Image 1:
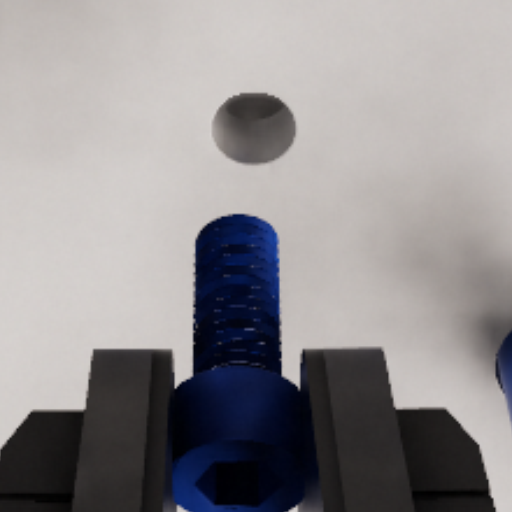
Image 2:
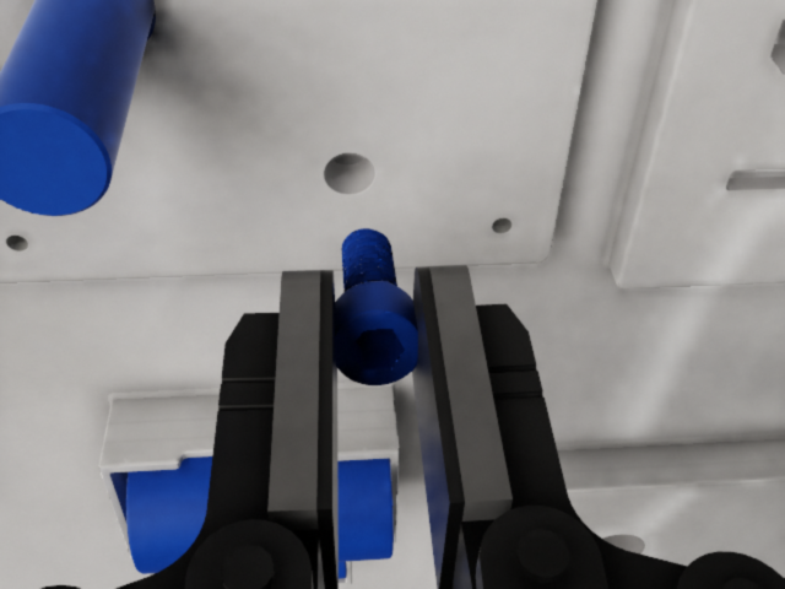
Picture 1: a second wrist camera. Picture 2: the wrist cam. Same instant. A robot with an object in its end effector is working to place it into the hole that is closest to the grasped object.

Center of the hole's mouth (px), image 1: (253, 129)
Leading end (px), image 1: (236, 241)
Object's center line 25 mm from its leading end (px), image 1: (237, 453)
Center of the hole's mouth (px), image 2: (349, 174)
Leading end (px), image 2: (366, 249)
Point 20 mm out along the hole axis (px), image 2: (354, 246)
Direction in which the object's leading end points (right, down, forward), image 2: [-0.08, -0.53, 0.85]
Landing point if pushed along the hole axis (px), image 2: (360, 174)
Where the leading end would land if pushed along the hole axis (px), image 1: (236, 129)
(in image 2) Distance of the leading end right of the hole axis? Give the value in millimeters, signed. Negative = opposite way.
+1.9
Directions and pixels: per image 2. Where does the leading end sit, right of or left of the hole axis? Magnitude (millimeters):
Right, 1.9 mm
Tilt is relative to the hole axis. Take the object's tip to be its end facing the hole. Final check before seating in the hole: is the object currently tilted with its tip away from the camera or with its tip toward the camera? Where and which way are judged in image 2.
It is tilted with its tip 11° away from the camera.
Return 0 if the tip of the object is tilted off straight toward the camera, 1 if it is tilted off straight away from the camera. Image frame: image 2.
1
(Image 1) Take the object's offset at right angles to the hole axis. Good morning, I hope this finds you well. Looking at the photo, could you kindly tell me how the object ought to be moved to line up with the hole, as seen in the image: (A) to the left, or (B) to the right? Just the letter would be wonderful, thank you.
B
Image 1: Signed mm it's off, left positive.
1.9 mm
